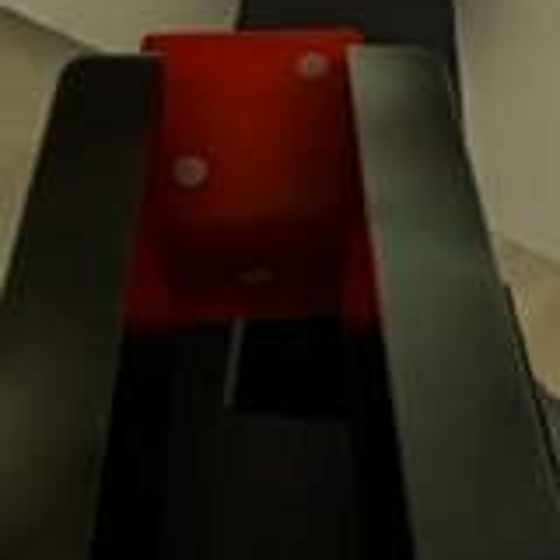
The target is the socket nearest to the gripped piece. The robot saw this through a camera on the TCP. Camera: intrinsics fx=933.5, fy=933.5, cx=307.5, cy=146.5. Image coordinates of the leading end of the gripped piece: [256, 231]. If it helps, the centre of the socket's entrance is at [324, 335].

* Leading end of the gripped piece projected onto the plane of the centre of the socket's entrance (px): [260, 366]

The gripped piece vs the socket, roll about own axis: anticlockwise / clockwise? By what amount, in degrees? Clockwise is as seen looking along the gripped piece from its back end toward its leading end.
7 degrees anticlockwise
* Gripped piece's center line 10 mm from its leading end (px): [254, 165]
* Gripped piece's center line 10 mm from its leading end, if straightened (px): [254, 139]
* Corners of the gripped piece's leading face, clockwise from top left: [161, 151], [347, 147], [362, 319], [153, 326]

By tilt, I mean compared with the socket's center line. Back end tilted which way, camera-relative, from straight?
Toward the camera.
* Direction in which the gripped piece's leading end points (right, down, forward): [-0.03, 0.55, 0.83]

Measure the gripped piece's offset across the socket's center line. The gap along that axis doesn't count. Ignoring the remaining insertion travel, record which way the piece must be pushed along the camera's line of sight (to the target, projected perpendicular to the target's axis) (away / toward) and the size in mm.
Away, 3.7 mm

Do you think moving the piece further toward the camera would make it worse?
Yes
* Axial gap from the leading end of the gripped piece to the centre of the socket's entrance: 18.9 mm
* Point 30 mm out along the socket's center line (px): [336, 97]
